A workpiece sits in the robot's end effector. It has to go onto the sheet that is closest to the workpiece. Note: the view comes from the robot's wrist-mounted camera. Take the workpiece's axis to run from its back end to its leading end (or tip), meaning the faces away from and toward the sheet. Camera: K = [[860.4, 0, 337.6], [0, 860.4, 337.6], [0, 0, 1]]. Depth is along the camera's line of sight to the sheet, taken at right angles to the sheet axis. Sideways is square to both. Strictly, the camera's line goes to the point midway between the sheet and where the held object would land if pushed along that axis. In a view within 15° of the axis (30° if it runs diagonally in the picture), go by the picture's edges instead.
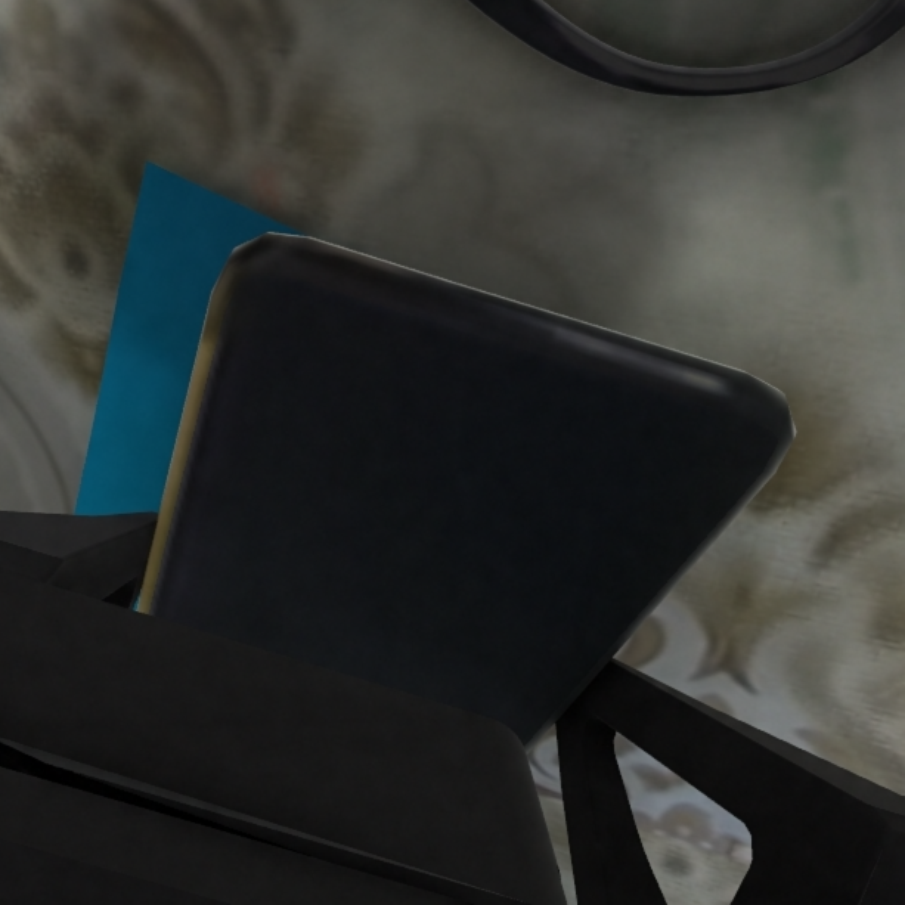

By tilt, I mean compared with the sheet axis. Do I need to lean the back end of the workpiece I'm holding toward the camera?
Yes.

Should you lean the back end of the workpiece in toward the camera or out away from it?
toward

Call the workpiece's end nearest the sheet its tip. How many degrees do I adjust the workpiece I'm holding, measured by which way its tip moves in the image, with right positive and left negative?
13°

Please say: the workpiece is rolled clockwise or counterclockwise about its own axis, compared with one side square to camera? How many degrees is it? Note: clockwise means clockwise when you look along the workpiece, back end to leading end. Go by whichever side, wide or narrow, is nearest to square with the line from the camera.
11° clockwise

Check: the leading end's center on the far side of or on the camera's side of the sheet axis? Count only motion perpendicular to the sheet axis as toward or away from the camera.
Camera's side

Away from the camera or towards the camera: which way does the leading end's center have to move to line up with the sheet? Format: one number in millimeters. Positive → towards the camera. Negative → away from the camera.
-21

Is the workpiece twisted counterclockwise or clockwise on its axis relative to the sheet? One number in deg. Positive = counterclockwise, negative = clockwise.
1
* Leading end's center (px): (356, 636)
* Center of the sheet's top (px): (268, 513)
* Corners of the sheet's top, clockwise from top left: (143, 159), (602, 368), (362, 781), (49, 609)
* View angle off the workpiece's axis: 53°
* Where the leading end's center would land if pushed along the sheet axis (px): (407, 518)
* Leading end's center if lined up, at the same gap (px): (195, 622)
